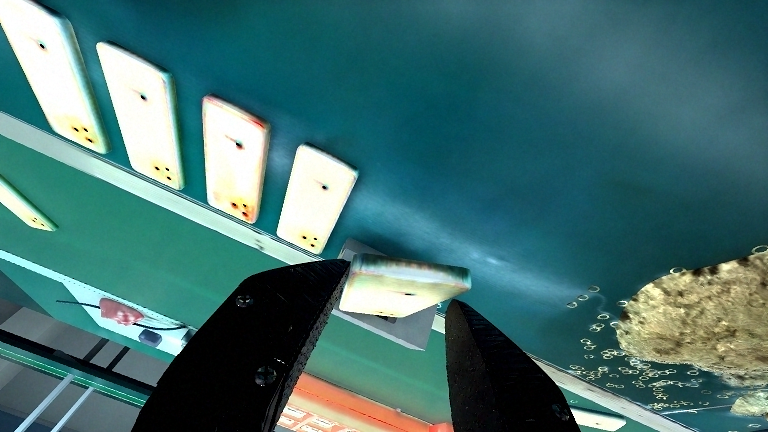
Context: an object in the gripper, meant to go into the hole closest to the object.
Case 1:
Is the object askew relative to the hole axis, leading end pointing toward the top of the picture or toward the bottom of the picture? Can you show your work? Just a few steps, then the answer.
Leading end at (371, 308)
50 mm back along its center line: (383, 298)
If it were straight, that would be at (394, 303)
The difference has a component of 7.0 px toward the top of the picture
At about 1.71 px/mm, that's 7.0 / 1.71 = 4.1 mm
Its rear end leans asin(4.1 / 50) = 5° that way, so its leading end points toward the bottom of the picture
So: down
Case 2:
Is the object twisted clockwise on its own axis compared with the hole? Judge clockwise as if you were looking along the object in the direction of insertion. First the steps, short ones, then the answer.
Across its leading end, its midline runs from (342, 305) to (400, 312)
Matched to the hole, that would run from (344, 297) to (399, 320)
So it's rolled about 16° anticlockwise
So: no
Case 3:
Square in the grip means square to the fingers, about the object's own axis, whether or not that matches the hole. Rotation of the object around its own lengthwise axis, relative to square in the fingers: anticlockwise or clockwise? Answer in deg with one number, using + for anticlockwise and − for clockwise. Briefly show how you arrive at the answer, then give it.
Across its leading end, its midline runs from (342, 305) to (400, 312)
Square in the fingers, that would run from (343, 298) to (399, 318)
So it's rolled about 12° anticlockwise
So: 12
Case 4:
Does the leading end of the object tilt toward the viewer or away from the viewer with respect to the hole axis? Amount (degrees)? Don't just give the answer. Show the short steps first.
If it were straight, the object would be seen about 16° from end-on
It's seen about 10° from end-on
Its rear end leans 16 - 10 = 6° toward the viewer, so its leading end points away from the viewer
So: away, 6 degrees
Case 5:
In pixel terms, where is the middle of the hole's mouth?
(368, 305)
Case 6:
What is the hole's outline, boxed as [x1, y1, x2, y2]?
[336, 287, 398, 324]
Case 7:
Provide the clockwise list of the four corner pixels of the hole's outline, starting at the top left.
(341, 287), (398, 313), (394, 324), (336, 297)
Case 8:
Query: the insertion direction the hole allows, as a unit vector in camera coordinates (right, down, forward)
[-0.31, 0.35, 0.88]
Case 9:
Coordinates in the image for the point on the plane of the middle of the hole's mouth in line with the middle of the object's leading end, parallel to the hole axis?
(369, 309)
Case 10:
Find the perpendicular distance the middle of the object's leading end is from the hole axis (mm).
2.9 mm
